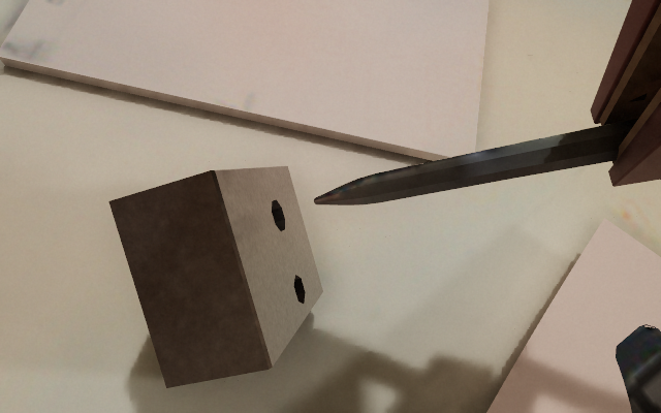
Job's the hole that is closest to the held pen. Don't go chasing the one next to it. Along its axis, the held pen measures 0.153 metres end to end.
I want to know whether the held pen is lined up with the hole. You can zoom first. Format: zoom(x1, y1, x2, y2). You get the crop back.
zoom(230, 100, 450, 320)
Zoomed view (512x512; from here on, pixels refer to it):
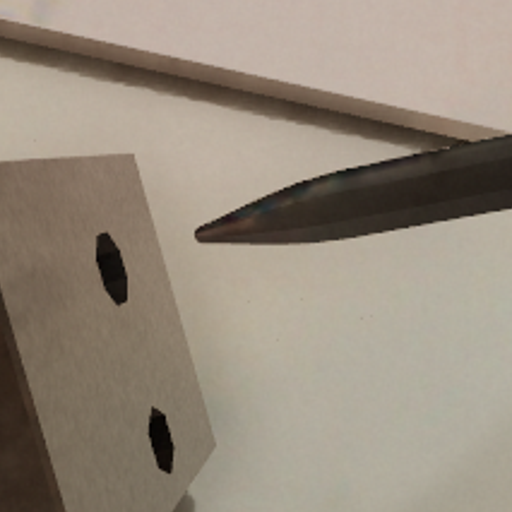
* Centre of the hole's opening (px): [112, 268]
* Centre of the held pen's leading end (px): [195, 236]
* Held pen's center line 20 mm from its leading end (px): [364, 200]
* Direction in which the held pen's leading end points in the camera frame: [-0.90, 0.19, 0.39]
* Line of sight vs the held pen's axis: 65°
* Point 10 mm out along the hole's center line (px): [191, 247]
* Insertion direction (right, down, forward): [-0.94, 0.25, 0.21]
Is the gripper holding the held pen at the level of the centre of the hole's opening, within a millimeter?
No
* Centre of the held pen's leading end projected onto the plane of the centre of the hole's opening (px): [102, 261]
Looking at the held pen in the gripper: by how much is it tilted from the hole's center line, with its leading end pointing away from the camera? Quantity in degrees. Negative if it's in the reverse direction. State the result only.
10
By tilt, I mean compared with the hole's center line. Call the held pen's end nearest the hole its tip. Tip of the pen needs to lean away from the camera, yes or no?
No
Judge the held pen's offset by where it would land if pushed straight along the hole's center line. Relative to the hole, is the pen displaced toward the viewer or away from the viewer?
Toward the viewer
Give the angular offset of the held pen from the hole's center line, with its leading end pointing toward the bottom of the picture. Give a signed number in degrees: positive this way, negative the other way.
-3
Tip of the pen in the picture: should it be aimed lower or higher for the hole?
lower
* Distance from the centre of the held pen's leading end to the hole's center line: 2.8 mm
